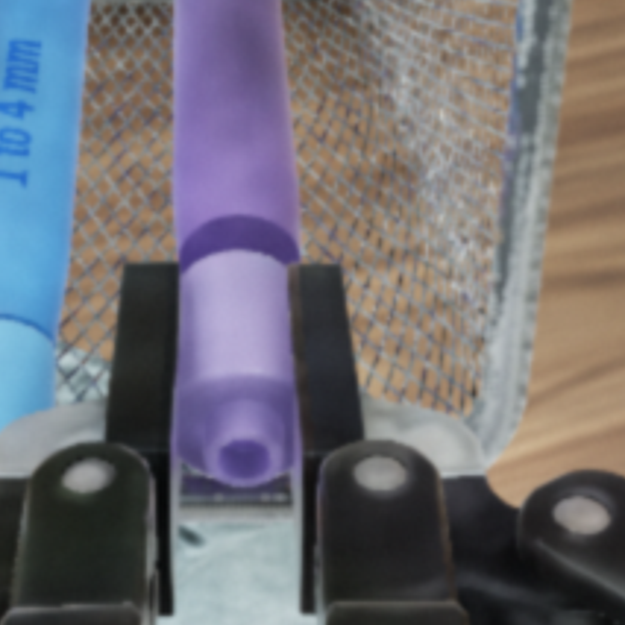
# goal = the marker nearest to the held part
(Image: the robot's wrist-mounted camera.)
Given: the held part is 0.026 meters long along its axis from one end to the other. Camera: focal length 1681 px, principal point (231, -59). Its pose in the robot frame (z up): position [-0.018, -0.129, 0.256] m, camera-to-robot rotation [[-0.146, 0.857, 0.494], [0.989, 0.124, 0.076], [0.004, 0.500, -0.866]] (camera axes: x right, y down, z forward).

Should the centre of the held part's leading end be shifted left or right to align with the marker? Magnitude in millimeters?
0 mm
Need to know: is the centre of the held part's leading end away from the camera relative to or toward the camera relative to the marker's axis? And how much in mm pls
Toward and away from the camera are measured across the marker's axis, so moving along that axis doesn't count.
Toward, 1 mm
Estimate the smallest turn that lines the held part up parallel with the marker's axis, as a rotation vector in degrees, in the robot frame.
[1, -1, 0]
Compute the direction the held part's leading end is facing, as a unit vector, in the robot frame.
[-0.01, -0.01, -1.00]
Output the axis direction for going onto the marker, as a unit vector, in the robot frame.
[0.00, 0.00, -1.00]
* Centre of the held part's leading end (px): (237, 296)
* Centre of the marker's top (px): (239, 262)
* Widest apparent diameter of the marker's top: 124 px
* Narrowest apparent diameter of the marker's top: 95 px
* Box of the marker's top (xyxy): [177, 213, 301, 309]
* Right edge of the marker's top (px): (301, 262)
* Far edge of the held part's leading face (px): (238, 344)
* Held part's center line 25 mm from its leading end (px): (242, 454)
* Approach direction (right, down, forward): [0.00, -0.50, 0.87]
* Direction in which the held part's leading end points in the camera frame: [-0.02, -0.51, 0.86]
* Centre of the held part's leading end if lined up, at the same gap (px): (239, 301)
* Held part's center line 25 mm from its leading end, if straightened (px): (239, 452)
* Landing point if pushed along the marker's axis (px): (237, 258)
